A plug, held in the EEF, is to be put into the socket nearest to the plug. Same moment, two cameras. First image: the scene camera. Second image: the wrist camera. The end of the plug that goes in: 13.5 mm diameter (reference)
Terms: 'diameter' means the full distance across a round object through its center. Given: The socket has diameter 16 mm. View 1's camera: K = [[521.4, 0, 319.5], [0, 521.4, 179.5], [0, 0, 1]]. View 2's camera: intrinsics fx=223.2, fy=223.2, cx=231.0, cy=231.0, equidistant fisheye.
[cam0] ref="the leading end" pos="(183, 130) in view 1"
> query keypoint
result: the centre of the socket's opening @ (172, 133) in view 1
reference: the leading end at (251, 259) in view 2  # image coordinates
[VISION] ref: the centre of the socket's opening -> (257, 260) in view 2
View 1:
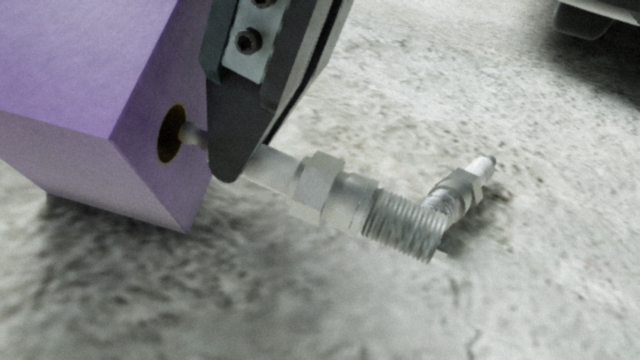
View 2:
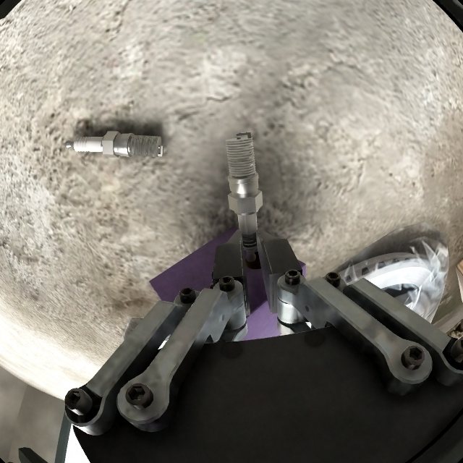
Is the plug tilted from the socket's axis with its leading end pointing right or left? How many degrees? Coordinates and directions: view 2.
left, 6°

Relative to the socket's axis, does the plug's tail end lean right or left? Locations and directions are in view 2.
right

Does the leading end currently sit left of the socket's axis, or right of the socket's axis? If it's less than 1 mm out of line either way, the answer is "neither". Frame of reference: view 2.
left

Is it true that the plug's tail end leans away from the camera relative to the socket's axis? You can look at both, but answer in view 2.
yes

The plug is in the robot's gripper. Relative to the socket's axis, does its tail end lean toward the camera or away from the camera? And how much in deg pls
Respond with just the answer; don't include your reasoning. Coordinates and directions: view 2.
away, 5°

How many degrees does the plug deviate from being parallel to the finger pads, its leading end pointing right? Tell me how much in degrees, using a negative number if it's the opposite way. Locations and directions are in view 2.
0

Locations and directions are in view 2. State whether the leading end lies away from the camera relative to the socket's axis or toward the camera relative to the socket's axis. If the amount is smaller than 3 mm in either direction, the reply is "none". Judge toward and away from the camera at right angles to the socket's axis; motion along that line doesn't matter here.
none
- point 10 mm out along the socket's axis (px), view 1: (207, 143)
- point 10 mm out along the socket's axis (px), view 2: (255, 248)
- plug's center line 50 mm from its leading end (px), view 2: (243, 182)
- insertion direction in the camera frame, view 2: [0.21, 0.80, 0.57]
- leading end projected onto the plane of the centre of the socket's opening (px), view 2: (251, 260)
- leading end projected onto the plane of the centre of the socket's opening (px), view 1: (178, 129)
